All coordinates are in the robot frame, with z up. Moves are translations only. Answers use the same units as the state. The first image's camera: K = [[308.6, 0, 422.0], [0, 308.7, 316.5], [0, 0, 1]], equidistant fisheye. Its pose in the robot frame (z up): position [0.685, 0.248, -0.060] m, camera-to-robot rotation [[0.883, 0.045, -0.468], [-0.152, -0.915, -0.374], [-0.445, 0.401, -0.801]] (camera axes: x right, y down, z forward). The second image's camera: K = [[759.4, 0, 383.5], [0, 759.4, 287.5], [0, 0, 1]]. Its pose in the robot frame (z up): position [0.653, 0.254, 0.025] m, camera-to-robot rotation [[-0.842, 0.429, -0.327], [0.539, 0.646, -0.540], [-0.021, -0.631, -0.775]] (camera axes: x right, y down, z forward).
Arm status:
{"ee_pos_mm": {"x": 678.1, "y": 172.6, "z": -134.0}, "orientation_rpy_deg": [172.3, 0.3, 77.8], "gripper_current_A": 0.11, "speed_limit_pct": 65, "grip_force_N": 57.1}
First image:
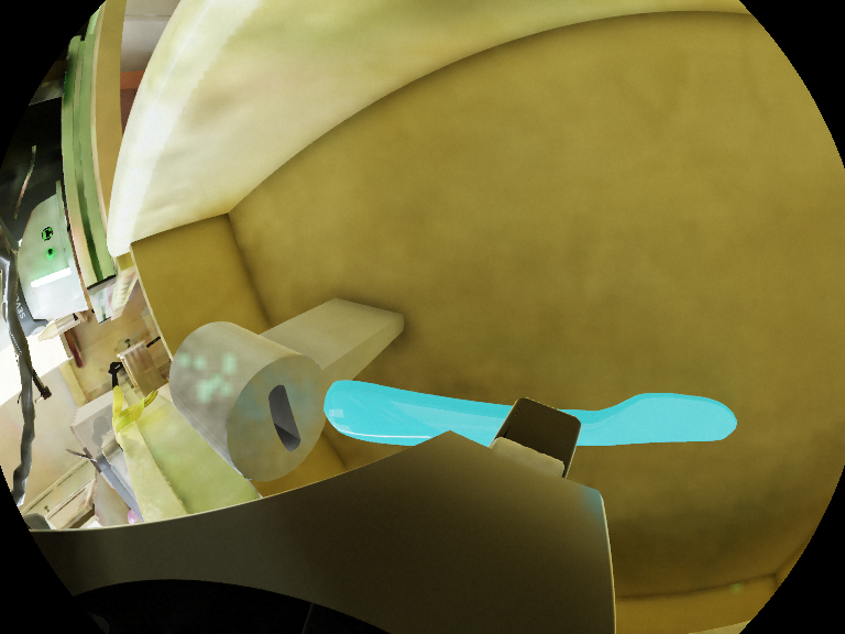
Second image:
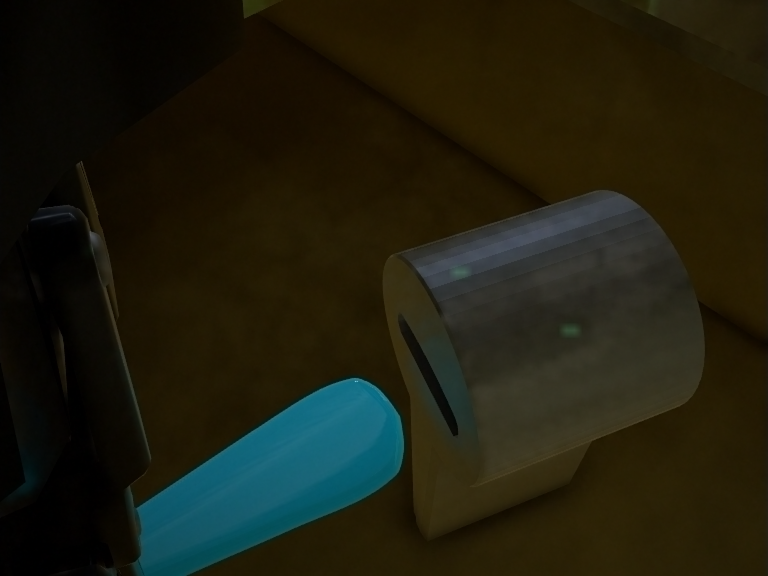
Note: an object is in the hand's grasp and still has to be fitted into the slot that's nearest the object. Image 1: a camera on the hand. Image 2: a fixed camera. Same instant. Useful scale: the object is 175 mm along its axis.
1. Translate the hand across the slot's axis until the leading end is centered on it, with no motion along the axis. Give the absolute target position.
{"x": 678.5, "y": 174.5, "z": -119.2}
